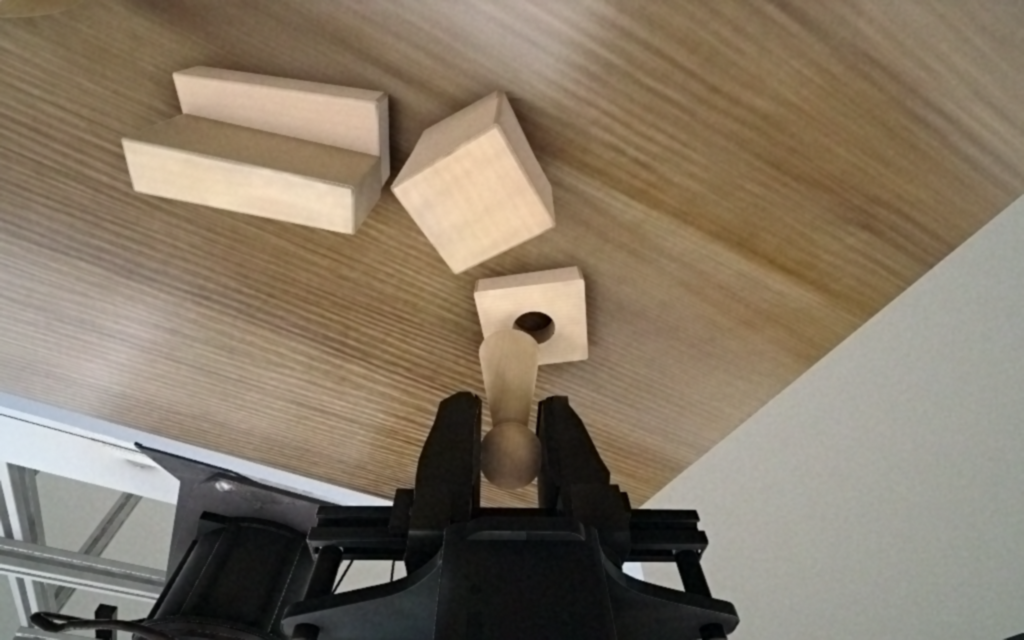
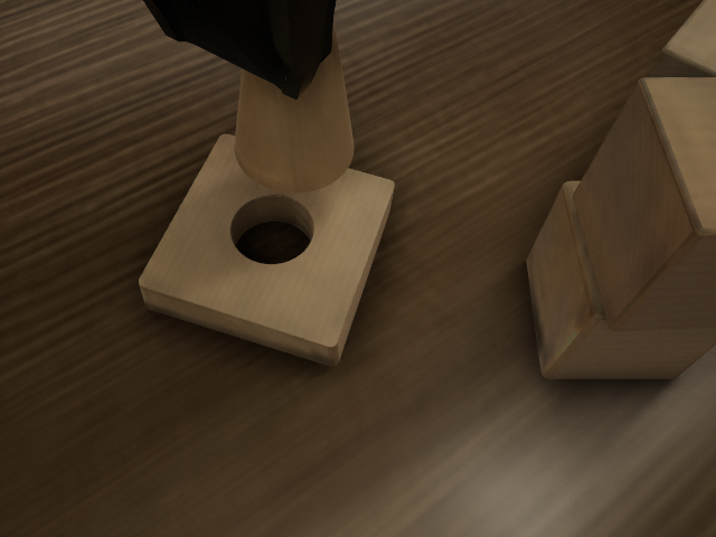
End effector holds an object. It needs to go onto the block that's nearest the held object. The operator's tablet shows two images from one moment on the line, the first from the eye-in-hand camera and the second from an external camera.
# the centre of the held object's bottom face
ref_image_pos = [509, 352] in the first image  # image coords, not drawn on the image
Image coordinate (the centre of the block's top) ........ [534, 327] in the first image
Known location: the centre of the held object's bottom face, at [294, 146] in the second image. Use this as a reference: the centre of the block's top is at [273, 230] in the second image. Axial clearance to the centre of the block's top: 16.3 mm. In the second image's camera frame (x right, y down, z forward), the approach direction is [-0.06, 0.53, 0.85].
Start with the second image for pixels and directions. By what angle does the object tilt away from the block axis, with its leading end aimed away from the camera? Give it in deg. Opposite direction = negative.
1.1

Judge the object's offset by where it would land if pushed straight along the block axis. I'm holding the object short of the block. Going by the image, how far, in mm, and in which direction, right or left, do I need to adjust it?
5.3 mm, left

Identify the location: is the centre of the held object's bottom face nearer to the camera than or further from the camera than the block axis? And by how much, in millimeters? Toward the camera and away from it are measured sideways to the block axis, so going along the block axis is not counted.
further, 9.1 mm

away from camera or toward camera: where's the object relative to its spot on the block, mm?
away from camera, 9.1 mm

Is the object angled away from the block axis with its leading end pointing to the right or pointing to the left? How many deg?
right, 0.2 deg
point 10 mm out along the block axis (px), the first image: [535, 342]
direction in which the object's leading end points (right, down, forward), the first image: [-0.01, -0.59, 0.81]
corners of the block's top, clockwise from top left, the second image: [221, 131], [397, 181], [336, 349], [132, 285]
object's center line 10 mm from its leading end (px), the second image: [293, 112]
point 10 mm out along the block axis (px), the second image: [271, 201]
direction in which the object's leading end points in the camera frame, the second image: [-0.06, 0.51, 0.86]
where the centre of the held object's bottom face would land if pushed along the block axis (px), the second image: [295, 196]
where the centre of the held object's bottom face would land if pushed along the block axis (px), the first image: [509, 328]

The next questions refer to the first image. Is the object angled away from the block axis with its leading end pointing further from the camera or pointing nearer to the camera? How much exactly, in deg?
further, 0.4 deg

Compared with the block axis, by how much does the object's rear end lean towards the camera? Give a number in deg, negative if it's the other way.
0.4

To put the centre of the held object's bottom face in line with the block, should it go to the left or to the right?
right

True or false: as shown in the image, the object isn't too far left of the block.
False
